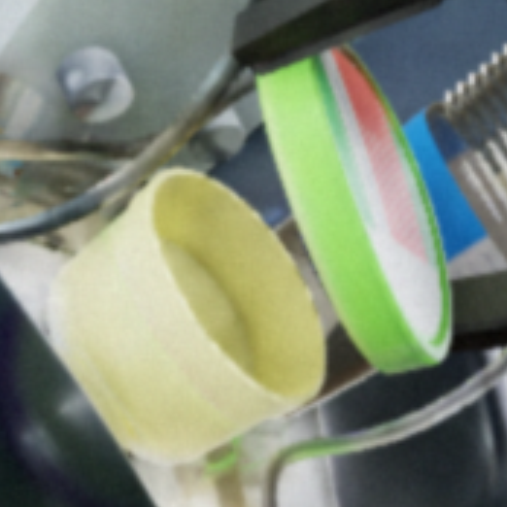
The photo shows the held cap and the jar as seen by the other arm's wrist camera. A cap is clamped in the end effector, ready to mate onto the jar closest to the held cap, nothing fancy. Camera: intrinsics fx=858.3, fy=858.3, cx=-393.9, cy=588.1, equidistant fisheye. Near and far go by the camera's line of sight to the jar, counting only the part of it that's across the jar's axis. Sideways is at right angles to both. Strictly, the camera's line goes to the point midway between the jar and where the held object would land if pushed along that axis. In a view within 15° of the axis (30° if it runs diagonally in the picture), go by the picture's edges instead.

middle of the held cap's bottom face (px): (345, 201)
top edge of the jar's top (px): (164, 169)
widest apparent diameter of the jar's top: 272 px
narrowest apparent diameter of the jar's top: 115 px
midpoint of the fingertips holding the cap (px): (345, 192)
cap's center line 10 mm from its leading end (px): (385, 188)
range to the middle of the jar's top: 22.8 cm
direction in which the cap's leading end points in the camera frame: [-0.32, 0.01, 0.95]
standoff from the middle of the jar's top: 39.7 mm
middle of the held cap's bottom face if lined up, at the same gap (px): (359, 194)
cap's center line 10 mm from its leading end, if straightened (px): (378, 176)
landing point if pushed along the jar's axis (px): (226, 290)
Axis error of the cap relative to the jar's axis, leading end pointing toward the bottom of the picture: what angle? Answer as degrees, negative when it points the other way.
-15.8
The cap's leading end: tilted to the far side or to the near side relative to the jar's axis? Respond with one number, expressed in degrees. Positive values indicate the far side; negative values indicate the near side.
-1.7
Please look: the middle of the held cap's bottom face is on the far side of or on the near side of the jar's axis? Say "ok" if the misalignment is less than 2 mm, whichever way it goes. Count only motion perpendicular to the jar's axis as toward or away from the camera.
near side
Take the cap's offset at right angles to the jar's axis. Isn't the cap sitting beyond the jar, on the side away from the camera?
No
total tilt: 15.9°
